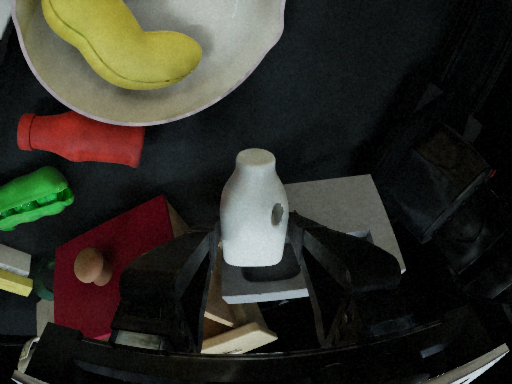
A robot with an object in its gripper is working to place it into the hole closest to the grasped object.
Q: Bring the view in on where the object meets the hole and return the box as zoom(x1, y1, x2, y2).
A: zoom(160, 120, 360, 320)
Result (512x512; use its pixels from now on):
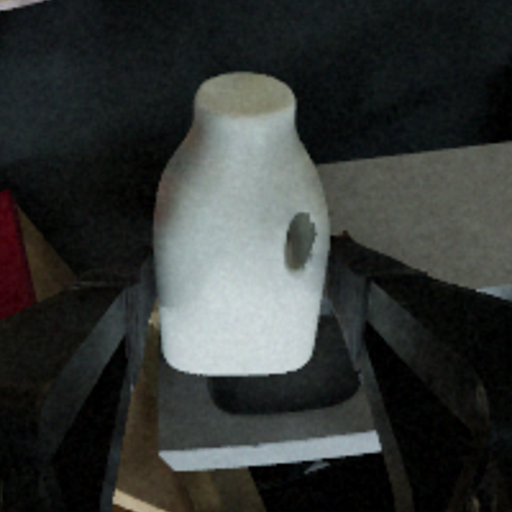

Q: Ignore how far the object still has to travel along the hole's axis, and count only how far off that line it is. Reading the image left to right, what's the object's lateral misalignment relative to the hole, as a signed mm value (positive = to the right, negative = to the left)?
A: -10 mm

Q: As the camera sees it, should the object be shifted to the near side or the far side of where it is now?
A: the near side

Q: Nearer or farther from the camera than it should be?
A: farther

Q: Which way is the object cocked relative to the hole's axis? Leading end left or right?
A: left

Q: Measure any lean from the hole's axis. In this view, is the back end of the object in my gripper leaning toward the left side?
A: No

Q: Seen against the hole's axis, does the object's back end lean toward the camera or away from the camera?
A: away

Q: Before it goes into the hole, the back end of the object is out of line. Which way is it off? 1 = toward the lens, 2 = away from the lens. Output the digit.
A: 2
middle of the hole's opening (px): (282, 355)
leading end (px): (236, 332)
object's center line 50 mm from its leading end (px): (242, 179)
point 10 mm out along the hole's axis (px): (279, 340)
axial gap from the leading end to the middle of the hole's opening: 13 mm
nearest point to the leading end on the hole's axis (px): (278, 336)
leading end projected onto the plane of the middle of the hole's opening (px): (242, 351)
